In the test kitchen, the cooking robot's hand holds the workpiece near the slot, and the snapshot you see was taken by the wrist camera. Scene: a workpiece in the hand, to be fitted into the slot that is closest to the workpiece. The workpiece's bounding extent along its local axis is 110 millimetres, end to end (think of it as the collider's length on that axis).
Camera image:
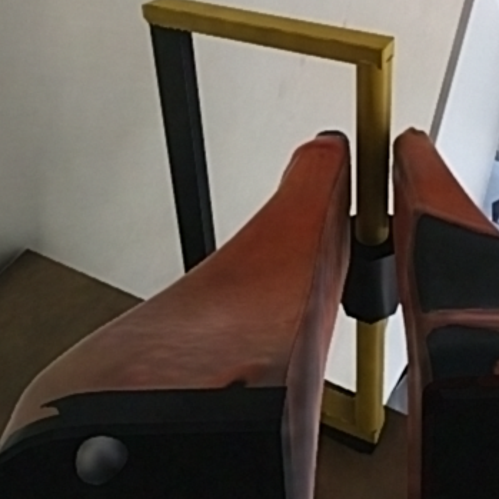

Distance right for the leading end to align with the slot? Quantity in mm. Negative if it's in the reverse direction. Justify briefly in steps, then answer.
Leading end at (284, 394), slot at (282, 394)
Gap along the axis ≈ 4.1 mm
Pushed straight in, it lands at (285, 402)
Its miss has a component of 2.4 px right
Scale that way ≈ 3.87 px/mm
Offset = 2.4 / 3.87 = 0.6 mm
So: -0.6
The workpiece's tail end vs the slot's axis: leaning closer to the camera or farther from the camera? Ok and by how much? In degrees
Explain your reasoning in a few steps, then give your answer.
Leading end at (284, 394)
50 mm back along its center line: (275, 251)
If it were straight, that would be at (277, 277)
The difference has a component of 28.2 px farther from the camera
At about 3.86 px/mm, that's 28.2 / 3.86 = 7.3 mm
Its tail end leans asin(7.3 / 50) = 8° that way, so its leading end points closer to the camera
So: Farther, 8°
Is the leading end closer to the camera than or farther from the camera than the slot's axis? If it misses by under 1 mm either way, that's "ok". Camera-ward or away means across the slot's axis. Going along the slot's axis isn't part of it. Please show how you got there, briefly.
Leading end at (284, 394), slot at (282, 394)
Gap along the axis ≈ 4.1 mm
Pushed straight in, it lands at (285, 402)
Its miss has a component of 8.3 px closer to the camera
Scale that way ≈ 3.99 px/mm
Offset = 8.3 / 3.99 = 2.1 mm
So: Closer
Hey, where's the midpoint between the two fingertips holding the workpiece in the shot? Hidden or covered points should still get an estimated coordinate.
(370, 168)
